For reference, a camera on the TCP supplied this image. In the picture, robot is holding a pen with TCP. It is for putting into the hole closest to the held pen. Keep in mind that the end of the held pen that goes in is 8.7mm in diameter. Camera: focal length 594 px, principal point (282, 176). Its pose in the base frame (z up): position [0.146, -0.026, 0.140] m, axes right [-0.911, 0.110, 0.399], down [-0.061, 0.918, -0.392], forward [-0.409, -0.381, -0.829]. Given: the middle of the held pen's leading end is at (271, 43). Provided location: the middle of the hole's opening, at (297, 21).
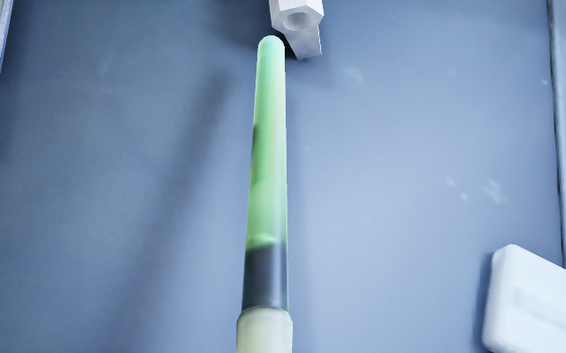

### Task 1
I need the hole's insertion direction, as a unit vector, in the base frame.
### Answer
[0.00, -1.00, 0.00]
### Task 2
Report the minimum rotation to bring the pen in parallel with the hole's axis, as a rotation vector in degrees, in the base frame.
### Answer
[-13, 0, 13]
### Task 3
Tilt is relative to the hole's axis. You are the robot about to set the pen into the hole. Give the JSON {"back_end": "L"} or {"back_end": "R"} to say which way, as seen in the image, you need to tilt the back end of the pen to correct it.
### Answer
{"back_end": "R"}
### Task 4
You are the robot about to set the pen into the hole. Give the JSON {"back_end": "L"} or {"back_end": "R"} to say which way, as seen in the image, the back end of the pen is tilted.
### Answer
{"back_end": "L"}
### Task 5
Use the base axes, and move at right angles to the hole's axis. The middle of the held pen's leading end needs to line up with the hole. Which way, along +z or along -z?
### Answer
+z
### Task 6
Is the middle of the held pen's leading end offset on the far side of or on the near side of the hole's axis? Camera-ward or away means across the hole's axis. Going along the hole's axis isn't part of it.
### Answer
near side
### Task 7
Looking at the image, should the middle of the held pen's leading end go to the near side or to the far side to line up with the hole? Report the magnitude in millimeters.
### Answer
1 mm to the far side
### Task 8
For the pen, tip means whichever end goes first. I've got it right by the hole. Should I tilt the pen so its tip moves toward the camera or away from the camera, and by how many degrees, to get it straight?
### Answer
Tip toward the camera, 17.4°
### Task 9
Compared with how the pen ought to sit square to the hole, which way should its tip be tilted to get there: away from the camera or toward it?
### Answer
Toward it
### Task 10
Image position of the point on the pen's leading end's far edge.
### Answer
(272, 53)
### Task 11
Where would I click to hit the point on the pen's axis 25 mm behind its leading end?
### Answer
(270, 99)
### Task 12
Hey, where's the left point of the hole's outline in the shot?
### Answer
(283, 23)
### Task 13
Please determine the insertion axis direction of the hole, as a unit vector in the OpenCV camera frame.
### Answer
[-0.11, -0.92, 0.38]
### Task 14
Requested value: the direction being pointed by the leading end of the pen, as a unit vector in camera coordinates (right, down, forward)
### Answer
[0.00, -0.77, 0.64]
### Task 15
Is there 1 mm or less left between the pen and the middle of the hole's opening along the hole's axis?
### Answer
no
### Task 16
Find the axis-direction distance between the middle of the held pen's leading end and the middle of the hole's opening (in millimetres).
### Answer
8
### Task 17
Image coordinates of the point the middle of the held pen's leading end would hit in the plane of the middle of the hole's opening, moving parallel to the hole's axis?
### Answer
(268, 23)
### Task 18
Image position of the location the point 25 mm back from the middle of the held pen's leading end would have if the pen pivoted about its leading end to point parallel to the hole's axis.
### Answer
(280, 114)
